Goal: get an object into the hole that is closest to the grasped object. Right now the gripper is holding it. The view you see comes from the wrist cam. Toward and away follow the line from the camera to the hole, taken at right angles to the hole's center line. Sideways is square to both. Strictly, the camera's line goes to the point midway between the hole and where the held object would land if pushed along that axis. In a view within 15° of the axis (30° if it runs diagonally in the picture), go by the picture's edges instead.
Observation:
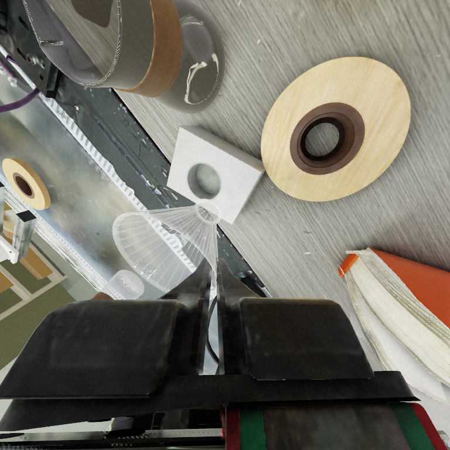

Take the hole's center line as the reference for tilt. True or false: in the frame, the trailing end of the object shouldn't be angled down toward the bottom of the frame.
True
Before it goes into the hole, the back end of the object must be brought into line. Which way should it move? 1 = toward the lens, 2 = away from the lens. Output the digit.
1
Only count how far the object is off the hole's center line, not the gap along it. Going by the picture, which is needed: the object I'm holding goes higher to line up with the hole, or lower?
higher
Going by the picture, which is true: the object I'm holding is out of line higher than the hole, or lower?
lower
